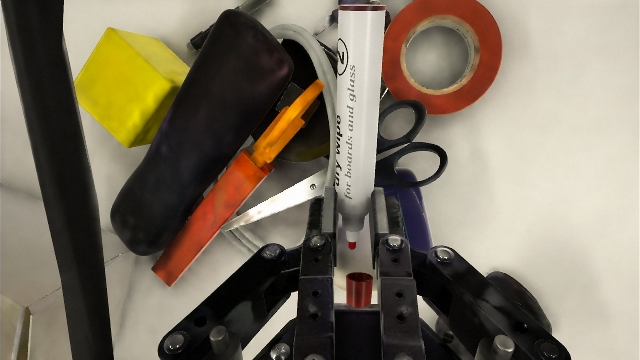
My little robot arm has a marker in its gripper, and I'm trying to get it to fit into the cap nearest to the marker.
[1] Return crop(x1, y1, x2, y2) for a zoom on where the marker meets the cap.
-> crop(290, 190, 410, 310)
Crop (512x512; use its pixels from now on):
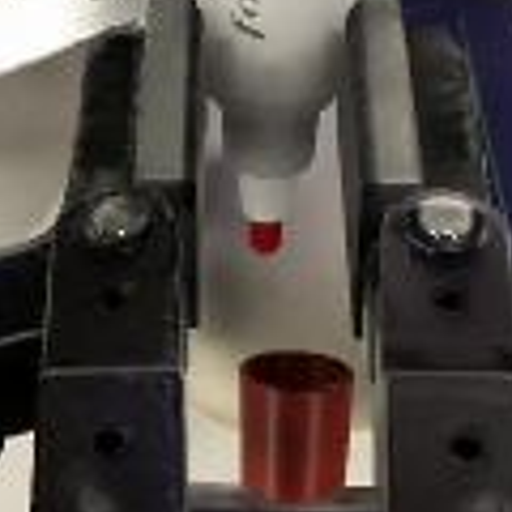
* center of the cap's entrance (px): (297, 369)
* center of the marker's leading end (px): (264, 250)
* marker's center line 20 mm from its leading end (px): (270, 112)
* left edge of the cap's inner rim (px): (247, 366)
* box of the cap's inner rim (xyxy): [248, 352, 346, 387]
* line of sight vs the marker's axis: 55°
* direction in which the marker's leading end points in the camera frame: [0.00, 0.90, 0.43]
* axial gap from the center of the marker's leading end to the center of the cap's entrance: 16.5 mm
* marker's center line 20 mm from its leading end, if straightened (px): (270, 93)
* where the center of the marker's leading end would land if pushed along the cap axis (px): (259, 378)
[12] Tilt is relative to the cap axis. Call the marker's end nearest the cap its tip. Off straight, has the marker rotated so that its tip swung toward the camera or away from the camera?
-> Away from the camera
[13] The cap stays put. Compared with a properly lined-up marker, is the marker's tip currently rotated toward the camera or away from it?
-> The tip is rotated 19° away from the camera.
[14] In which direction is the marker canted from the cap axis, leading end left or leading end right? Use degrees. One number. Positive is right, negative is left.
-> -1
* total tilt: 19°
